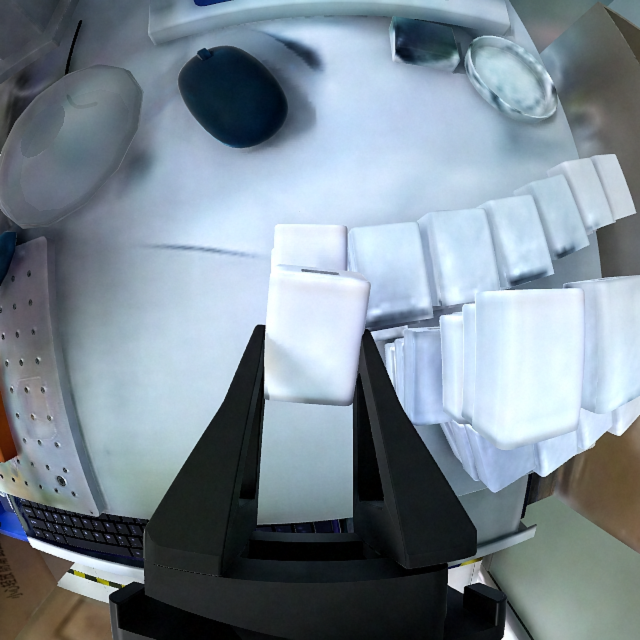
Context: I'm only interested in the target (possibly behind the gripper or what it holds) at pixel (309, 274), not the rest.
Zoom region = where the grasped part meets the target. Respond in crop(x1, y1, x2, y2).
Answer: crop(150, 190, 500, 540)
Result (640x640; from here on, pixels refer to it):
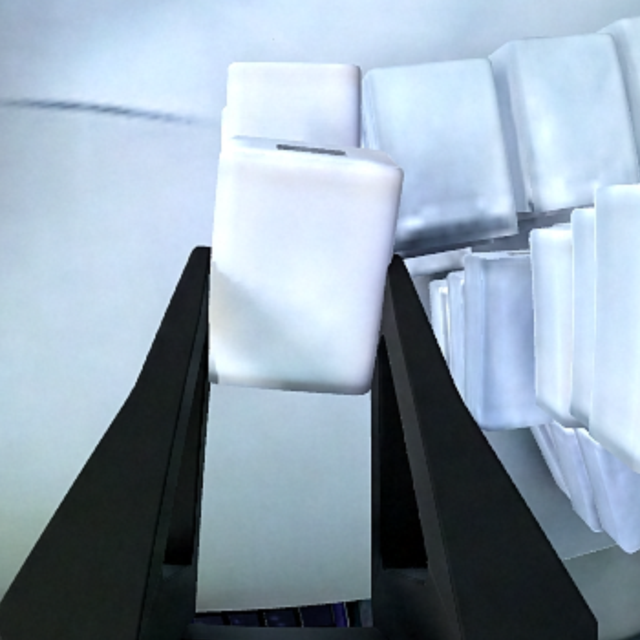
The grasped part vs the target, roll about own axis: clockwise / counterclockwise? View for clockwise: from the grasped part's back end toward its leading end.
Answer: clockwise
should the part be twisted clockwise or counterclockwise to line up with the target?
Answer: counterclockwise
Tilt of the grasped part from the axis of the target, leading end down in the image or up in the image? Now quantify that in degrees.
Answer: up, 16 deg
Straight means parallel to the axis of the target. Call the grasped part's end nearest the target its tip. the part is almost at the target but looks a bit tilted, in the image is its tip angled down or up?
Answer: its tip is angled up.
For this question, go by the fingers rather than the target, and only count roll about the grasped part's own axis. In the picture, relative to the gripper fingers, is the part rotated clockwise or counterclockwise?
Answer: It's rotated clockwise.
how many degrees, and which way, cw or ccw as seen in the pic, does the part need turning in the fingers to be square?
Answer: 3° ccw
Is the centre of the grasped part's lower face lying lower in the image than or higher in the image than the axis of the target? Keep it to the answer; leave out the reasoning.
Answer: lower
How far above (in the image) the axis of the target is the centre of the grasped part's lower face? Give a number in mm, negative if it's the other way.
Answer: -20.7
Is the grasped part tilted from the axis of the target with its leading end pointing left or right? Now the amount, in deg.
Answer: left, 1 deg
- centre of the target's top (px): [291, 154]
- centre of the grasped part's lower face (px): [297, 244]
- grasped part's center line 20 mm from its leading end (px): [299, 280]
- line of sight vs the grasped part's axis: 19 deg
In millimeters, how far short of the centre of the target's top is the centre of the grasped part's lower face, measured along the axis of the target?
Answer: Can't tell exactly from nearly end-on: about 7 to 22 mm. A look from the side would help.
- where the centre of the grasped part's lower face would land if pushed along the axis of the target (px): [297, 241]
